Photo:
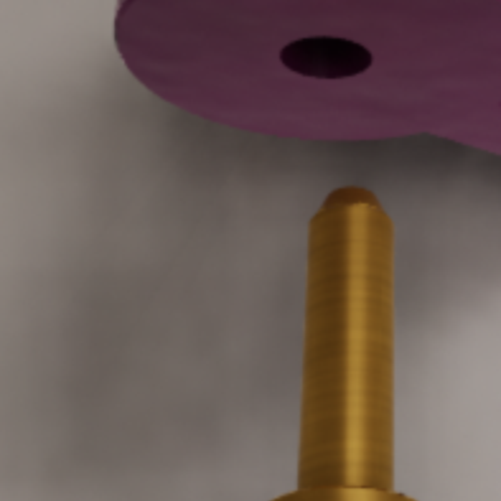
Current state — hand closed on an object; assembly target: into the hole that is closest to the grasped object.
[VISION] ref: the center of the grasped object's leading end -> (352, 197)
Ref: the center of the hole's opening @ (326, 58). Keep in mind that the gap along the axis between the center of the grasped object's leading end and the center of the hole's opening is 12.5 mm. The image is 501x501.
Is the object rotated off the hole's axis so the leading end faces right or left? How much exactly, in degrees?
0°
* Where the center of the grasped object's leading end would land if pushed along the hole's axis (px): (355, 77)
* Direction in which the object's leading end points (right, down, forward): [-0.01, -0.83, 0.55]
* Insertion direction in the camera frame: [0.01, -0.92, 0.39]
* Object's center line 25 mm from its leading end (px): (346, 451)
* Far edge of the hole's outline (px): (326, 78)

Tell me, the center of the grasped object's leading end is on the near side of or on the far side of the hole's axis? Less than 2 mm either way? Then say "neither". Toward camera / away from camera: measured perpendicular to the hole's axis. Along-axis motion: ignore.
Far side

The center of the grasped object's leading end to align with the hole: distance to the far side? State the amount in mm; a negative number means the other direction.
-4

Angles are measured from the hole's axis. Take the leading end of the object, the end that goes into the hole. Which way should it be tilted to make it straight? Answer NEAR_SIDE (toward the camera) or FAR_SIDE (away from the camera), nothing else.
NEAR_SIDE
